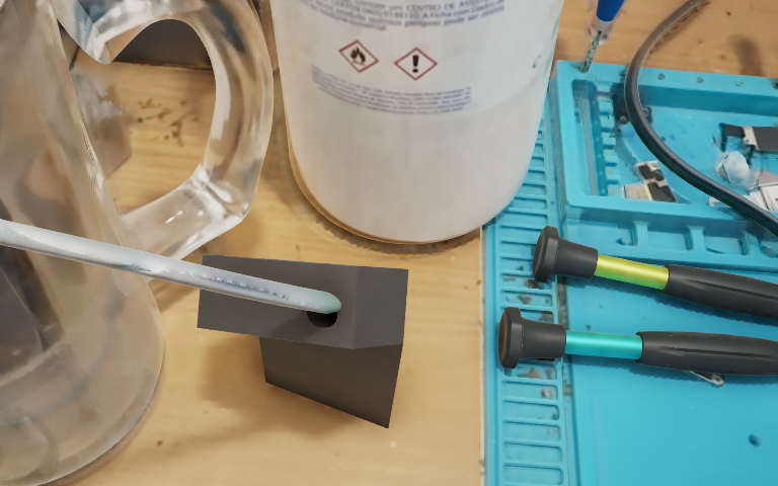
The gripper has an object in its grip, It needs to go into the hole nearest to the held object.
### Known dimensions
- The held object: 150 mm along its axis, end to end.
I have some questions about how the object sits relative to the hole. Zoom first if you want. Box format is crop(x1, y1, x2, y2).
crop(230, 200, 400, 370)
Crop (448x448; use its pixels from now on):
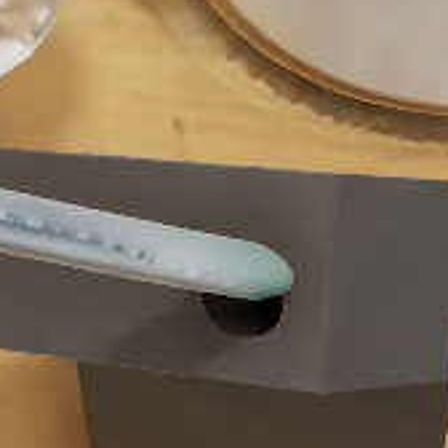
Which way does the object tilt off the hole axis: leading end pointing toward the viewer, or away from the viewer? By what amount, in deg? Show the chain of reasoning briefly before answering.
If it were straight, the object would be seen about 33° from end-on
It's seen about 38° from end-on
Its back end leans 38 - 33 = 5° away from the viewer, so its leading end points toward the viewer
So: toward, 5°
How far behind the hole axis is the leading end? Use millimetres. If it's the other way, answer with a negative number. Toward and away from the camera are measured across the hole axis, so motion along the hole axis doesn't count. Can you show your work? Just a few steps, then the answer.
Leading end at (272, 275), hole at (241, 299)
Gap along the axis ≈ 1.6 mm
Pushed straight in, it lands at (283, 275)
Its miss has a component of 41.9 px toward the viewer
Scale that way ≈ 10.29 px/mm
Offset = 41.9 / 10.29 = 4.1 mm
So: -4.1
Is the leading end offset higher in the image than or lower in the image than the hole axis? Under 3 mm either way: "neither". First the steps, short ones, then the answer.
Leading end at (272, 275), hole at (241, 299)
Gap along the axis ≈ 1.6 mm
Pushed straight in, it lands at (283, 275)
Its miss has a component of 23.4 px toward the top of the picture
Scale that way ≈ 12.38 px/mm
Offset = 23.4 / 12.38 = 1.9 mm
So: neither
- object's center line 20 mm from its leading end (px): (105, 241)
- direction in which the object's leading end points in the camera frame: [0.55, 0.19, 0.81]
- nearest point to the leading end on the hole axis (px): (230, 300)
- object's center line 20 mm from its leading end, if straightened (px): (121, 277)
